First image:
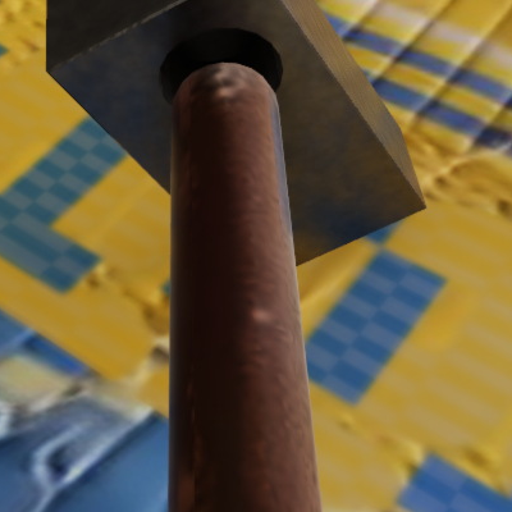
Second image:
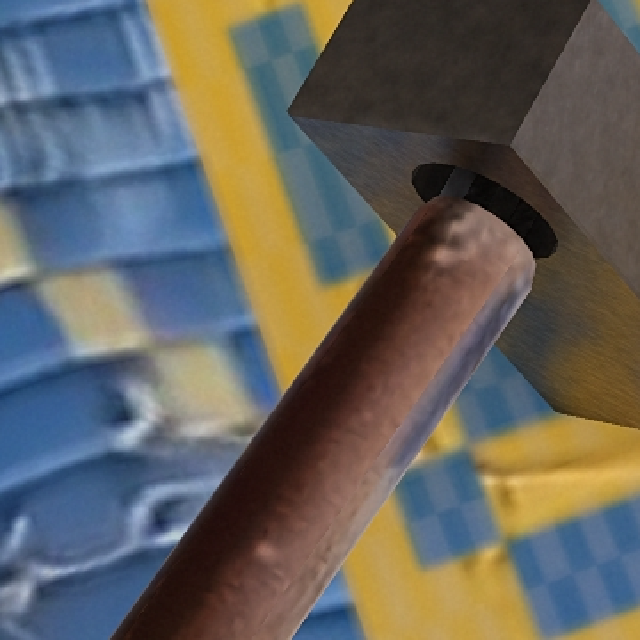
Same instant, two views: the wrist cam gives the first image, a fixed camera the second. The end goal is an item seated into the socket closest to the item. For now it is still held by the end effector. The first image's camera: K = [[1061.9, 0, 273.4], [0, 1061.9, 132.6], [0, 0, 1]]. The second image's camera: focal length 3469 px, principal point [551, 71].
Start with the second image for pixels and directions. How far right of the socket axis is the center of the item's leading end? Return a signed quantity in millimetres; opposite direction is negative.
1.7

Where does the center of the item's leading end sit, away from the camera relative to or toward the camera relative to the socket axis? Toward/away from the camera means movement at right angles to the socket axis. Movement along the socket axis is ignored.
away

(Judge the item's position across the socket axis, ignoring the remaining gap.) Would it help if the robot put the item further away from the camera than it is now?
No

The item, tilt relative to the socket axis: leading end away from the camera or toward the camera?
away

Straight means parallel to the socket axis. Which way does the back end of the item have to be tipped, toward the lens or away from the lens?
Away from the lens

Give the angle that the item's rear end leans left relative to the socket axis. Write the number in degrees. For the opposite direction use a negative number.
5

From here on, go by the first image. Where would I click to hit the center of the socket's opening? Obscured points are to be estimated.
[221, 76]

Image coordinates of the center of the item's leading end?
[224, 100]

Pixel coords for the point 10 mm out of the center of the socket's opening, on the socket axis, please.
[226, 109]

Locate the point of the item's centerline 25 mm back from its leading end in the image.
[228, 184]

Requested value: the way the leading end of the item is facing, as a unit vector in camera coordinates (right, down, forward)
[-0.07, -0.66, 0.75]

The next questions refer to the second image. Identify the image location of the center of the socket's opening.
[484, 211]

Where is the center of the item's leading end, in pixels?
[481, 237]

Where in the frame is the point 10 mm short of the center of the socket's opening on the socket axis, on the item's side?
[455, 263]

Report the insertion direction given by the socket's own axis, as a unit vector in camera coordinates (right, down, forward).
[0.45, -0.80, 0.41]

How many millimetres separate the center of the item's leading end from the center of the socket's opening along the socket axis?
2.4 mm

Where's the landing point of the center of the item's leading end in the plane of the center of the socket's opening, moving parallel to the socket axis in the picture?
[488, 225]

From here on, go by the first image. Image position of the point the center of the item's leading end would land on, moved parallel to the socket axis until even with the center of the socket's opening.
[223, 93]

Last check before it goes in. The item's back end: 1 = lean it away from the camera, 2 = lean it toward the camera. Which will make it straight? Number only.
1

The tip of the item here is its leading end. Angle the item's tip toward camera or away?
toward
